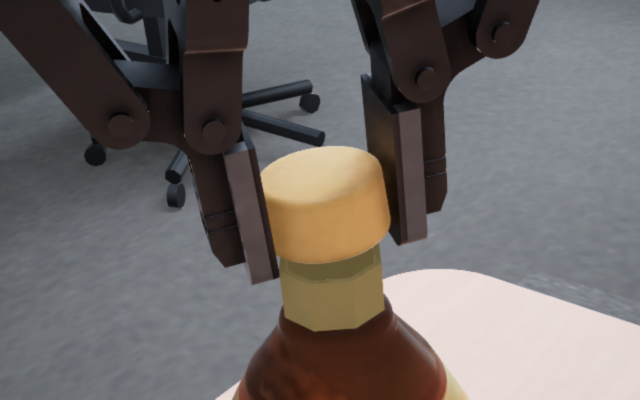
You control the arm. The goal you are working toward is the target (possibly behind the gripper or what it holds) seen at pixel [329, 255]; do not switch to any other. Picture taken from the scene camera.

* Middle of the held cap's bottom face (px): [327, 231]
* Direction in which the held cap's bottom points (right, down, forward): [0.15, 0.87, 0.46]
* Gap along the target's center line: 2 mm
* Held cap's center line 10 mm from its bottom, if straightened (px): [324, 195]
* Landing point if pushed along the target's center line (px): [328, 239]

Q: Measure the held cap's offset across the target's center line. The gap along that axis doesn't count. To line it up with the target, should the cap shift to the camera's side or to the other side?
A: the camera's side

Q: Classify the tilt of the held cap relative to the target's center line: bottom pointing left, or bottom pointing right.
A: Right

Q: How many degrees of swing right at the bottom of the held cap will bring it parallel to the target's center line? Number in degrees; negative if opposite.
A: -4
